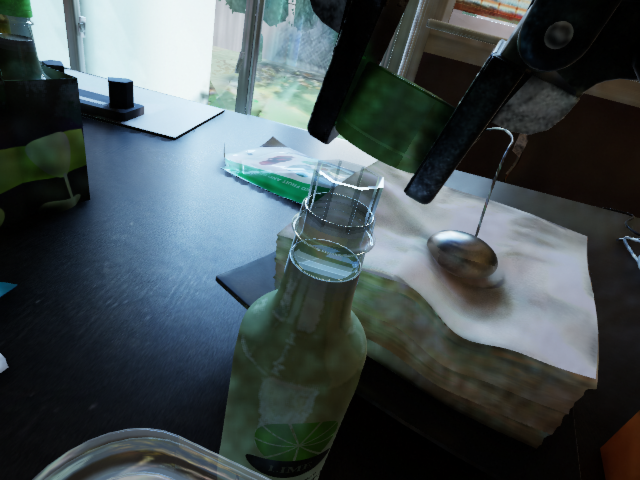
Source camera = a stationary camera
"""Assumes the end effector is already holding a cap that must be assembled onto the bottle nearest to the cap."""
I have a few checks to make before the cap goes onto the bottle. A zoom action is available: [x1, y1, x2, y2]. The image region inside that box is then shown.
[240, 20, 450, 230]
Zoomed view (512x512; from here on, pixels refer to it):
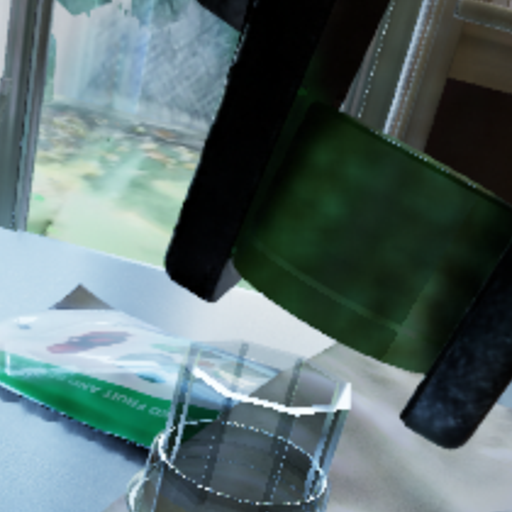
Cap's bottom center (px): (334, 314)
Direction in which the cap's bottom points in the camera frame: [-0.43, 0.79, 0.44]
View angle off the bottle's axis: 70 degrees

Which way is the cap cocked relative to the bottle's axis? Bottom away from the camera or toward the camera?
Toward

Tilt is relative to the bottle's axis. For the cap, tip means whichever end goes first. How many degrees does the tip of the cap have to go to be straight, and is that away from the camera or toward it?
5°, away from the camera
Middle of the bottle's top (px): (268, 374)
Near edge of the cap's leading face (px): (332, 339)
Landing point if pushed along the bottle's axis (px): (314, 381)
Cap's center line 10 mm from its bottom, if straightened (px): (363, 222)
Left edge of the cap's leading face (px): (231, 258)
